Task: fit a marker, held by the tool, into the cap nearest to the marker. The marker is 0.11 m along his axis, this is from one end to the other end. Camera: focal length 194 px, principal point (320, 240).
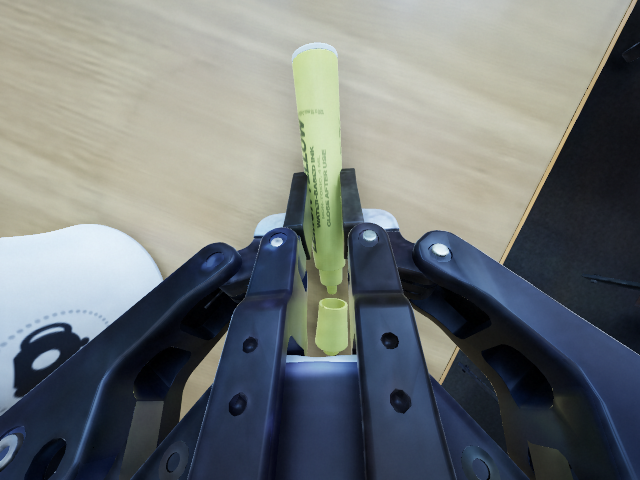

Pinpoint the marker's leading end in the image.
(332, 294)
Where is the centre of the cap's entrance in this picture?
(333, 303)
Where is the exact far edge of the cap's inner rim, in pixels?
(333, 298)
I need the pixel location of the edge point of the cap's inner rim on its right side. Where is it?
(344, 304)
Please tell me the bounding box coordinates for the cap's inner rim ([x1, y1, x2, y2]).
[321, 298, 344, 308]
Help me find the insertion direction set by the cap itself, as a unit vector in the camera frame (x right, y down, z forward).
[-0.04, 1.00, 0.09]
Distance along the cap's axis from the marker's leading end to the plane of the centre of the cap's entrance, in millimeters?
3.9 mm
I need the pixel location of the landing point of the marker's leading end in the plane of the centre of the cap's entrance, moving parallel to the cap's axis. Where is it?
(332, 301)
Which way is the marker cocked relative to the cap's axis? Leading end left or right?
Right
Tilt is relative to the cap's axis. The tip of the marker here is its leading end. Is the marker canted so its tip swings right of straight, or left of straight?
Right
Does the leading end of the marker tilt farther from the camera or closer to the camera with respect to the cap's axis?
Farther
